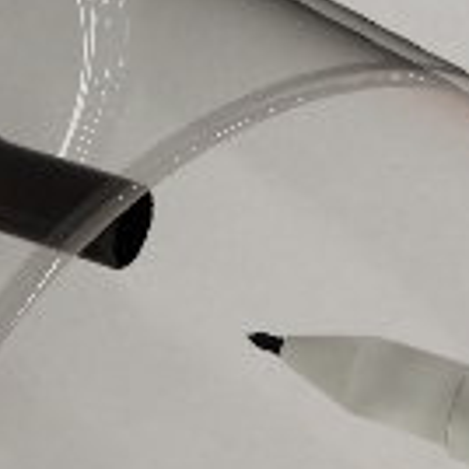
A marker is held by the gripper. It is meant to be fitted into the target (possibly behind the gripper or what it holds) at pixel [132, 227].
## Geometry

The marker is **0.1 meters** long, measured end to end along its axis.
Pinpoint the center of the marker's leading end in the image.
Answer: (244, 334)

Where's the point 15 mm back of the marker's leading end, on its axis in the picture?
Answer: (370, 376)

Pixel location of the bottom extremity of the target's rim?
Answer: (120, 264)

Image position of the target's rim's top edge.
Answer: (145, 190)

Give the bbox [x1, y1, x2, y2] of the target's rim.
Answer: [113, 190, 151, 264]

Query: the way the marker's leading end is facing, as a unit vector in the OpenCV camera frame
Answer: [-0.90, -0.24, 0.35]

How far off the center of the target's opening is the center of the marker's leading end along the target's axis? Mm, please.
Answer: 17.4 mm

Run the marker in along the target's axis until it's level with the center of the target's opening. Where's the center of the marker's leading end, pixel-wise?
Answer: (102, 288)

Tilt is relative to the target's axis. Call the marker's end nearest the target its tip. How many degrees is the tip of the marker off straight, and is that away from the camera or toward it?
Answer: 4°, away from the camera

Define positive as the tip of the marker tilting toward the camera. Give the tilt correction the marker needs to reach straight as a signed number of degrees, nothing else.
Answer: 4

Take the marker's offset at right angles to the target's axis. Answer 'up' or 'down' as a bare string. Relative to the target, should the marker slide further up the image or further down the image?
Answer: up

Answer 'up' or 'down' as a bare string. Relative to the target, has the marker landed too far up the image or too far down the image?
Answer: down

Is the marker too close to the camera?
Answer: Yes.
